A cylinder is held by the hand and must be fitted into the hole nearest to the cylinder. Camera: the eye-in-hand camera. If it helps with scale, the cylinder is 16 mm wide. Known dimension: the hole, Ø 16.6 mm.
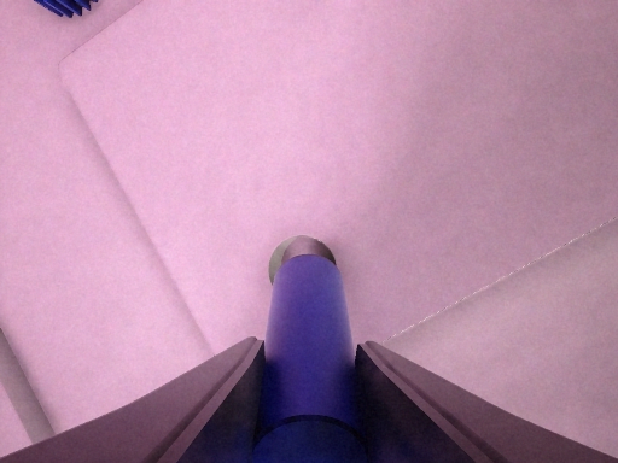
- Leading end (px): [308, 284]
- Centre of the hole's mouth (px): [302, 270]
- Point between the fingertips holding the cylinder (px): [305, 360]
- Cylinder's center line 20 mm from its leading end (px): [308, 335]
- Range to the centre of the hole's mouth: 11.1 cm
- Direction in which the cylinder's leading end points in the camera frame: [-0.01, -0.36, 0.93]
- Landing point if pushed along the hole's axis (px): [313, 280]
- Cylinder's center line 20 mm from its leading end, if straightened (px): [289, 299]
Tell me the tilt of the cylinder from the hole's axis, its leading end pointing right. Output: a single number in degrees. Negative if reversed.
-9.5
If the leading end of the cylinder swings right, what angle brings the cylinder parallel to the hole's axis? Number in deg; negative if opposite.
9.5
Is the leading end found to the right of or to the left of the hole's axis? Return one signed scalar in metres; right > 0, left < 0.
0.003
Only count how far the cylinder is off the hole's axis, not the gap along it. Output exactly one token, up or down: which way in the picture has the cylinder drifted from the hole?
down
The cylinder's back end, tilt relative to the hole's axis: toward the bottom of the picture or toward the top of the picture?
Down
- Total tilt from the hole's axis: 22.5°
